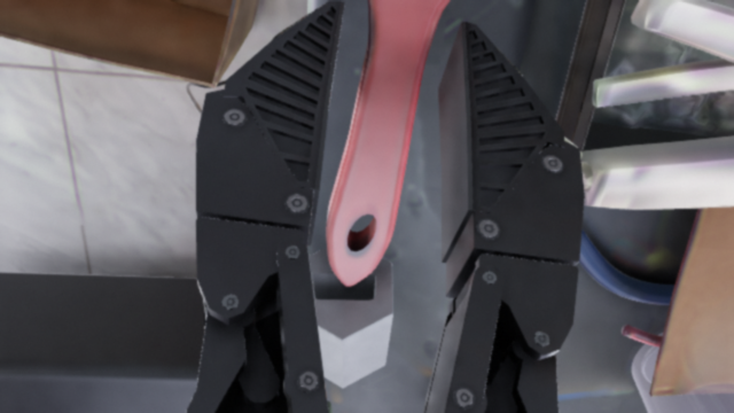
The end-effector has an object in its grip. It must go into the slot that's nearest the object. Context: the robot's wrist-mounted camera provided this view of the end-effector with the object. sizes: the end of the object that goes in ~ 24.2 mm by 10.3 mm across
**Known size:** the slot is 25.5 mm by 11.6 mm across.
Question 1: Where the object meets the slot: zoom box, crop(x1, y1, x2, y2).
crop(250, 40, 530, 320)
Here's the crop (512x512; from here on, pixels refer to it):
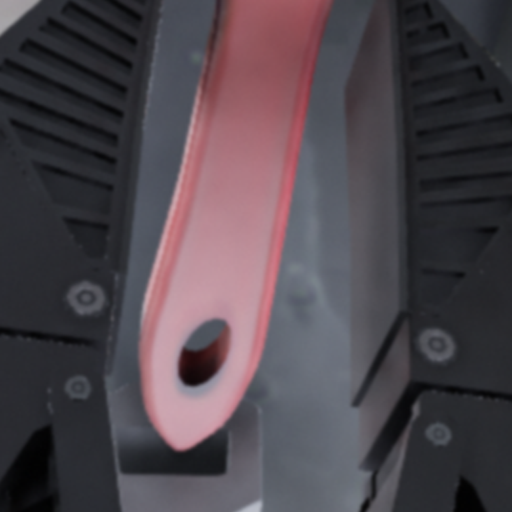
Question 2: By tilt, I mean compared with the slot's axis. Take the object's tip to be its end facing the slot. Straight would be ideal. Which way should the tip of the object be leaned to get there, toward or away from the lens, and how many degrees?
Away from the lens, 16°
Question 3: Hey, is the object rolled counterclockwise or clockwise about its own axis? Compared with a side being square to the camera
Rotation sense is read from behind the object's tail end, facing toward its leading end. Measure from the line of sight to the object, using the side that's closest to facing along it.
Counterclockwise
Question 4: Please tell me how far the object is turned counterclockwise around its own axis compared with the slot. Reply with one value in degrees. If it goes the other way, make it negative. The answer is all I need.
-2
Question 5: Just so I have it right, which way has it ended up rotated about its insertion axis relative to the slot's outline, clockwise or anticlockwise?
Clockwise
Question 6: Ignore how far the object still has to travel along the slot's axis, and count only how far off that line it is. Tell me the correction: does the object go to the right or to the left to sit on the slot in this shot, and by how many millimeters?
To the left, 1.6 millimeters
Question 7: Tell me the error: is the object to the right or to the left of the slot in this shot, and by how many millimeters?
To the right, 1.6 millimeters
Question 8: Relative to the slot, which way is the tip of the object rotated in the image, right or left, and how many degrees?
Left, 8 degrees
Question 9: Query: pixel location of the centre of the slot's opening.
(171, 451)
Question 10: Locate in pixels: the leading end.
(179, 437)
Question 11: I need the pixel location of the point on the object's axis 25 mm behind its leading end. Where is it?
(197, 353)
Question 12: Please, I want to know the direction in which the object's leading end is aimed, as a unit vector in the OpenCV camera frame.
[-0.17, 0.75, 0.64]
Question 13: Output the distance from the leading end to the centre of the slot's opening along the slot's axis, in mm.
5.8
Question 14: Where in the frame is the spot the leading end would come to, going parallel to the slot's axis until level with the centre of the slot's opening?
(179, 449)
